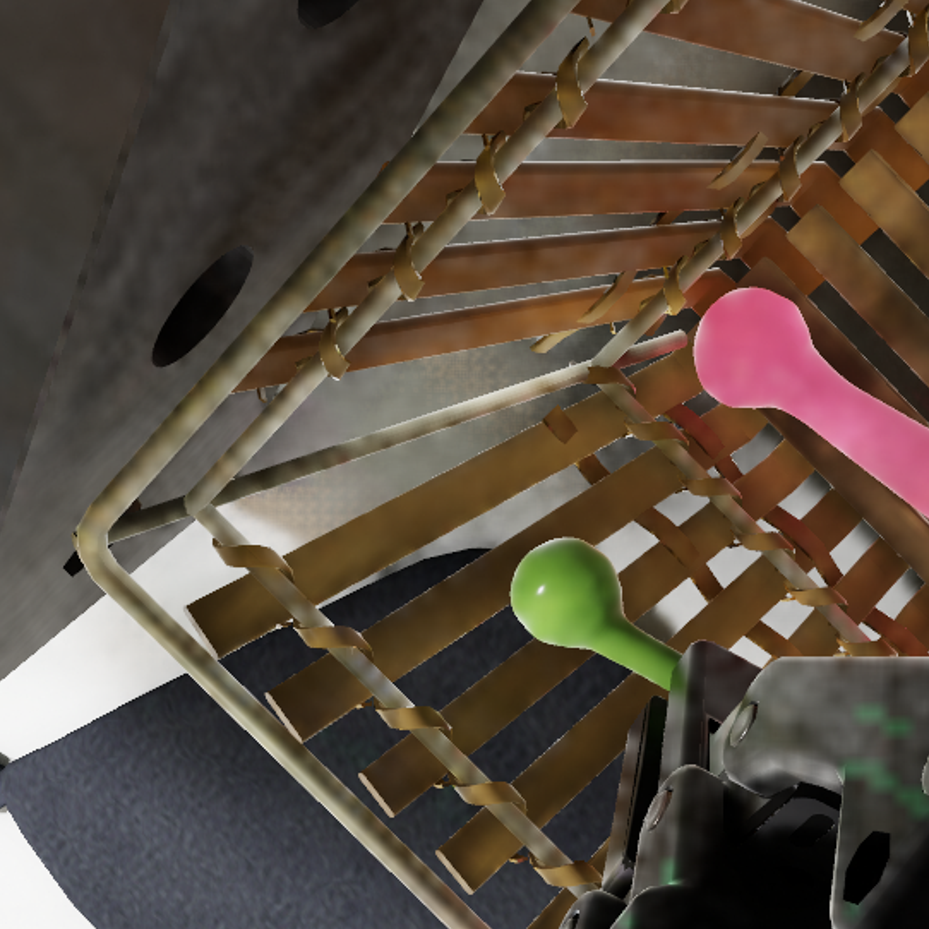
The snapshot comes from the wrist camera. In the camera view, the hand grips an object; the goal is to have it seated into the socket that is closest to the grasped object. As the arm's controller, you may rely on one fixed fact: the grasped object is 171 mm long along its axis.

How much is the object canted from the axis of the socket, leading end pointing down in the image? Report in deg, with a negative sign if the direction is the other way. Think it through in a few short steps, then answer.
Leading end at (525, 556)
20 mm back along its center line: (630, 652)
If it were straight, that would be at (634, 649)
The difference has a component of 4.2 px down in the image
At about 7.13 px/mm, that's 4.2 / 7.13 = 0.6 mm
Its rear end leans asin(0.6 / 20) = 2° that way, so its leading end points up in the image
=> -2
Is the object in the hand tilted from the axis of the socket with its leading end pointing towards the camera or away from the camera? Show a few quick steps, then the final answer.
If it were straight, the object would be seen about 90° from end-on
It's seen about 92° from end-on
Its rear end leans 92 - 90 = 2° away from the camera, so its leading end points towards the camera
=> towards
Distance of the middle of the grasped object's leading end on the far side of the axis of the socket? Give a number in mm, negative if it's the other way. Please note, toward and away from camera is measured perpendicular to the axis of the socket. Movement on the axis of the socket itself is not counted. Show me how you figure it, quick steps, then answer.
Leading end at (525, 556), socket at (203, 307)
Gap along the axis ≈ 54.5 mm
Pushed straight in, it lands at (225, 297)
Its miss has a component of 9.8 px away from the camera
Scale that way ≈ 2.12 px/mm
Offset = 9.8 / 2.12 = 4.6 mm
=> 4.6
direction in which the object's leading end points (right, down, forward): [-0.73, -0.67, -0.09]
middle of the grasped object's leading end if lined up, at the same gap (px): (511, 572)
